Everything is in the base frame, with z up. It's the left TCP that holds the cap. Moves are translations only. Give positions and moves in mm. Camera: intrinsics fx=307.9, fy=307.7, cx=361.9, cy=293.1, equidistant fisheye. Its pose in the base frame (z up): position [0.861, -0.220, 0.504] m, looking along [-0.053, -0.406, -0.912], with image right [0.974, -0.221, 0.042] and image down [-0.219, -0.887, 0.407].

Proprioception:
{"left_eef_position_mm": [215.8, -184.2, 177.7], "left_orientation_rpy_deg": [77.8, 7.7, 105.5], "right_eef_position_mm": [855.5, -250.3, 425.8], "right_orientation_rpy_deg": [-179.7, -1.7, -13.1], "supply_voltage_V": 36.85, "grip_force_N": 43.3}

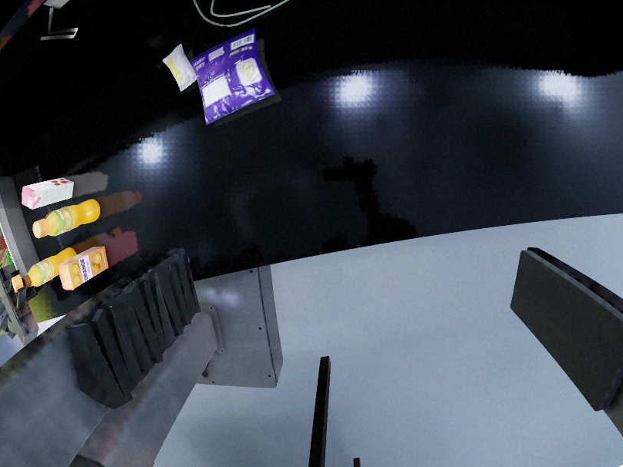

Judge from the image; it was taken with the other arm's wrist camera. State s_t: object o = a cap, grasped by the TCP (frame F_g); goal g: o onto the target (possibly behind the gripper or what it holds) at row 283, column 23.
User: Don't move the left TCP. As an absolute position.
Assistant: [215.8, -184.2, 177.7]
